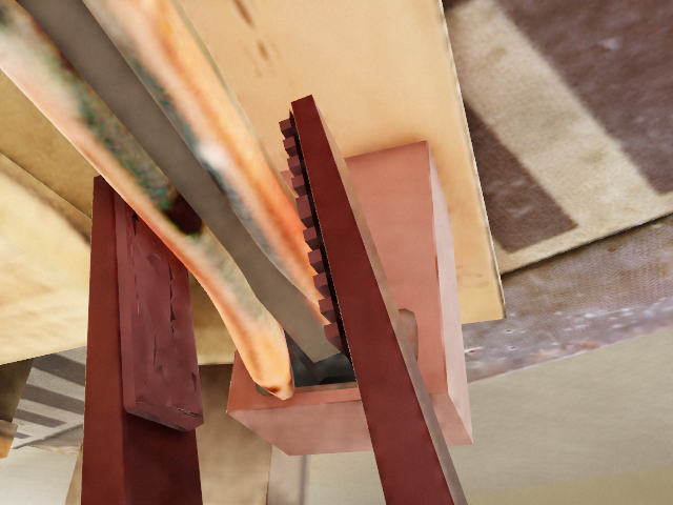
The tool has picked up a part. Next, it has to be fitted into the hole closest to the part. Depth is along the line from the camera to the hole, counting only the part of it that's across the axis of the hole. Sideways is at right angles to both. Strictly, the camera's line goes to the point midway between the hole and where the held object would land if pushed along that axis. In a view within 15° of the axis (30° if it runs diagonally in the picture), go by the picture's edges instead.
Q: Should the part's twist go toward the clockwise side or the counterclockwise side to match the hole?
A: clockwise
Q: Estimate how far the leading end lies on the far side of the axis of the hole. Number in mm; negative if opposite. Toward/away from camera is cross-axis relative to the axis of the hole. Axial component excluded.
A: 0
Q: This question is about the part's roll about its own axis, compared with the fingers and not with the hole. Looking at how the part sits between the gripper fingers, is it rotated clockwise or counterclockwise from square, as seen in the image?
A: Counterclockwise
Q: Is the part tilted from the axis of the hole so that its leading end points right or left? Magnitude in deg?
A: 1 deg left
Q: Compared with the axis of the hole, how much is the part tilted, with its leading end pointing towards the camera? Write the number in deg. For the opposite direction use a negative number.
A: -2
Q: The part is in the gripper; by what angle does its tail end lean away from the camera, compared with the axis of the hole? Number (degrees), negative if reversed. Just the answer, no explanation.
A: -2
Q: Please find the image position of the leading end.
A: (330, 349)
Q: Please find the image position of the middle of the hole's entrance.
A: (334, 352)
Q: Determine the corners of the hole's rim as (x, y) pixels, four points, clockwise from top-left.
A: (272, 331), (403, 314), (405, 376), (265, 390)
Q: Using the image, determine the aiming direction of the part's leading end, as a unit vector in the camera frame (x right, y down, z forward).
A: [0.29, 0.54, 0.79]
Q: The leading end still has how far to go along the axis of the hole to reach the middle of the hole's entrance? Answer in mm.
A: 2 mm
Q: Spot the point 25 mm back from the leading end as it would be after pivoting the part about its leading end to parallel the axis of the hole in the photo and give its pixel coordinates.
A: (297, 308)
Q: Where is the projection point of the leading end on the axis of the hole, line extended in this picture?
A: (332, 349)
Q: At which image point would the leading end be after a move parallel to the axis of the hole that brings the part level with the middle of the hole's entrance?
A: (333, 352)
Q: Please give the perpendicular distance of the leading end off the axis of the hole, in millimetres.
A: 0
